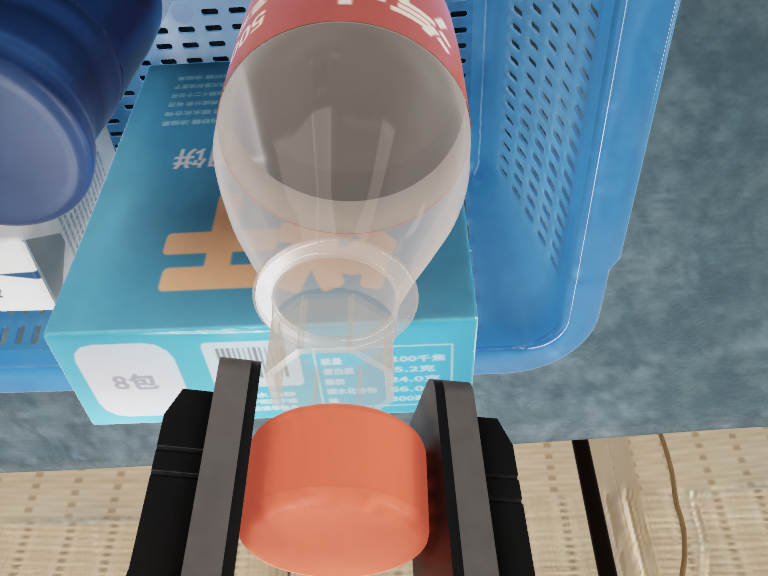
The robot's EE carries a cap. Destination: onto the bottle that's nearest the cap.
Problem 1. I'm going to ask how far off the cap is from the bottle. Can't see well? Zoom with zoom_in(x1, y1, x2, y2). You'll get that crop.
zoom_in(210, 226, 560, 576)
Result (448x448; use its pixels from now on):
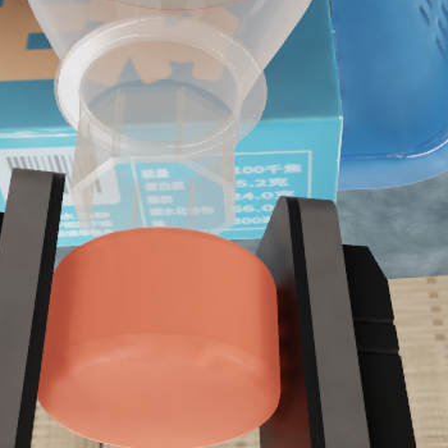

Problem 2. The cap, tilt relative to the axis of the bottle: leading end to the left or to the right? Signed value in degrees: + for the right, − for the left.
0

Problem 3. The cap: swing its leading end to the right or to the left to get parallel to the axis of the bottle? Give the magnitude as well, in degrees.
0°

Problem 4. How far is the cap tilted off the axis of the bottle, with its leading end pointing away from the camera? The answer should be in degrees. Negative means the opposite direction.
-1

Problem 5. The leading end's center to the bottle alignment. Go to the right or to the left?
left

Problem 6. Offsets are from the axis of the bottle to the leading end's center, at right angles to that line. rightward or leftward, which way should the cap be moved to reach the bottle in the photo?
leftward
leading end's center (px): (164, 284)
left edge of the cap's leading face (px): (52, 279)
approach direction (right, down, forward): [0.00, -0.72, 0.69]
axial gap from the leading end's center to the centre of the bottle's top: 12 mm
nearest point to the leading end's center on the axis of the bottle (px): (149, 284)
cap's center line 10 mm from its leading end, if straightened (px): (161, 354)
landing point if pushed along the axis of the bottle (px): (167, 207)
